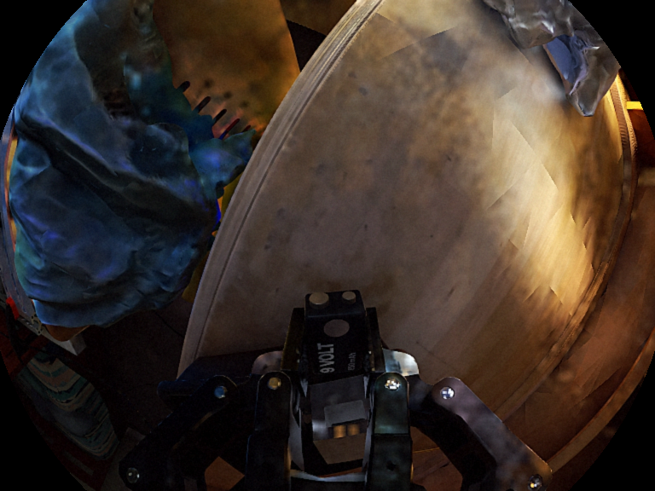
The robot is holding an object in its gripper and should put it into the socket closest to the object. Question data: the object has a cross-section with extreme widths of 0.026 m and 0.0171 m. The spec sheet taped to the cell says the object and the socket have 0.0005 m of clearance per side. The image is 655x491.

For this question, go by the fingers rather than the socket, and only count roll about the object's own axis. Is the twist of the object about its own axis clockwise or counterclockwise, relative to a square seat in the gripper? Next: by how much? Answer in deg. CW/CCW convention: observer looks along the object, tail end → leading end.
Counterclockwise, 7.0 degrees
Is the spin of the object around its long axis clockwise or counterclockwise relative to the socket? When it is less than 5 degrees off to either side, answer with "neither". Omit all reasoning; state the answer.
neither
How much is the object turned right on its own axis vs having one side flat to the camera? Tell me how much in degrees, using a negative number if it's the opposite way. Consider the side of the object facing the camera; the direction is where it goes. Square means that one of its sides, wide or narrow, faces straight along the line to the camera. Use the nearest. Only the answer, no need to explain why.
4.7
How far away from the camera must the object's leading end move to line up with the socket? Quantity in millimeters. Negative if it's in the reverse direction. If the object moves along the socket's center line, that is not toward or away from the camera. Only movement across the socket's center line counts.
-6.1
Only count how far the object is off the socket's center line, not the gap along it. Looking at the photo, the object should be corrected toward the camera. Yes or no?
Yes
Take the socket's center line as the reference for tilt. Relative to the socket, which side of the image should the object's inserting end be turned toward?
Right
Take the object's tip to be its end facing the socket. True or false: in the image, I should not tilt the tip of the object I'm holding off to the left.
True
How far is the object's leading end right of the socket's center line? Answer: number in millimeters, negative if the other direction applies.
2.9
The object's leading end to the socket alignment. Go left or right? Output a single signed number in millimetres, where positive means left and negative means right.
2.9
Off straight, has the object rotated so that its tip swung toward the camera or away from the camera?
Away from the camera
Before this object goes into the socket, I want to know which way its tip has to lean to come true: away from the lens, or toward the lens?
Toward the lens
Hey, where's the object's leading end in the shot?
(335, 361)
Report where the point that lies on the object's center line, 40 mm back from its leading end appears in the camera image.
(334, 310)
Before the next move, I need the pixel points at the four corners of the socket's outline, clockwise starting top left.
(323, 406), (362, 399), (367, 420), (325, 427)
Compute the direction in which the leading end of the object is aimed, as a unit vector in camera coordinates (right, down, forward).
[0.04, 0.89, 0.45]
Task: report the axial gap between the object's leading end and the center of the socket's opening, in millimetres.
48.7 mm
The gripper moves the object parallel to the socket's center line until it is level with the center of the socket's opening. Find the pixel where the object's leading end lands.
(347, 405)
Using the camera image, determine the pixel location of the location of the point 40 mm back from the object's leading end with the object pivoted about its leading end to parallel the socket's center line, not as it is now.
(322, 303)
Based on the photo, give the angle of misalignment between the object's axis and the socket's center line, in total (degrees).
11.2 degrees
